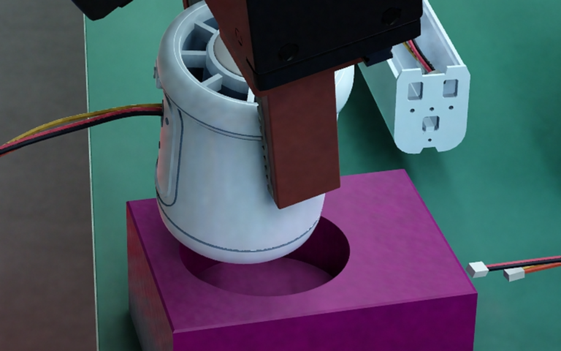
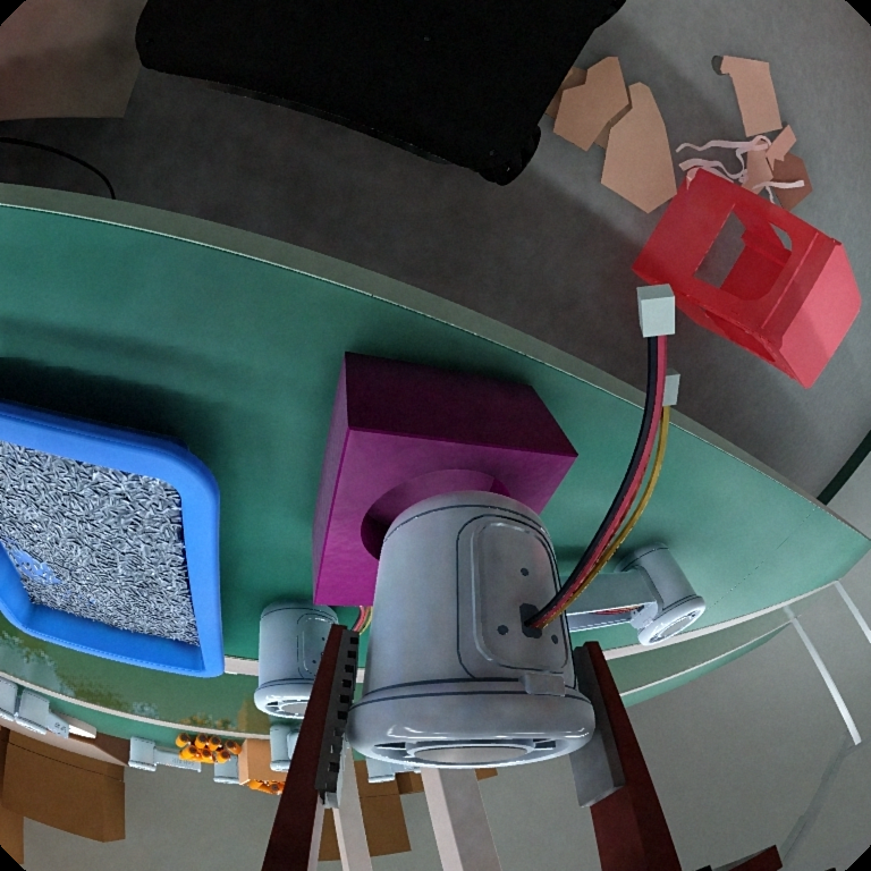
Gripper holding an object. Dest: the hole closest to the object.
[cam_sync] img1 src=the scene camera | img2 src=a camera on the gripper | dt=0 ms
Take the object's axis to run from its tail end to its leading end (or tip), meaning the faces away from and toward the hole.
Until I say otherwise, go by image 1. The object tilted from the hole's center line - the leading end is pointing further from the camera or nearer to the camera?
Further
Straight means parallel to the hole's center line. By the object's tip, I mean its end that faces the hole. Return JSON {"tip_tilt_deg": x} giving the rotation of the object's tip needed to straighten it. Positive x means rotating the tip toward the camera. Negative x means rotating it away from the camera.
{"tip_tilt_deg": 12}
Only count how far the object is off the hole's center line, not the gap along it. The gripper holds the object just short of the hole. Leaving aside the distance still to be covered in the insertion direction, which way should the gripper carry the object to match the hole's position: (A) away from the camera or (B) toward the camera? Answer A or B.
B
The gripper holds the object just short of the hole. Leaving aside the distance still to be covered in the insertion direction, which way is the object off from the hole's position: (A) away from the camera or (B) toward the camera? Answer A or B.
A
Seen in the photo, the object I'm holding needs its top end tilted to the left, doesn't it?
Yes
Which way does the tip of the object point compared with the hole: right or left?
Left
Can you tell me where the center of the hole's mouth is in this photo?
[264, 248]
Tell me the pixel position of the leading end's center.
[237, 210]
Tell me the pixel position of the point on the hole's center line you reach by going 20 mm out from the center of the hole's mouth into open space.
[265, 193]
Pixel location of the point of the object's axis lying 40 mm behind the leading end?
[250, 112]
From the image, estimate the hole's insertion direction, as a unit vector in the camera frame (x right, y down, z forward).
[-0.02, 0.86, 0.52]
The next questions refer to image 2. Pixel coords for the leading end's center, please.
[466, 542]
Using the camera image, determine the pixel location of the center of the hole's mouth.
[438, 526]
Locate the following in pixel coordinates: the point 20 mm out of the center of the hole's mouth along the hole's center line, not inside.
[452, 576]
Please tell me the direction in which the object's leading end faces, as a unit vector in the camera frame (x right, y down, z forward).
[0.03, -0.60, 0.80]
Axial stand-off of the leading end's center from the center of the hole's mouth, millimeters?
12.6 mm
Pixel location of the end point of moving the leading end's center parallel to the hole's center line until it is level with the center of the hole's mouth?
[457, 512]
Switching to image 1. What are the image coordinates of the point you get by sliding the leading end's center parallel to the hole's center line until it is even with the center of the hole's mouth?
[237, 244]
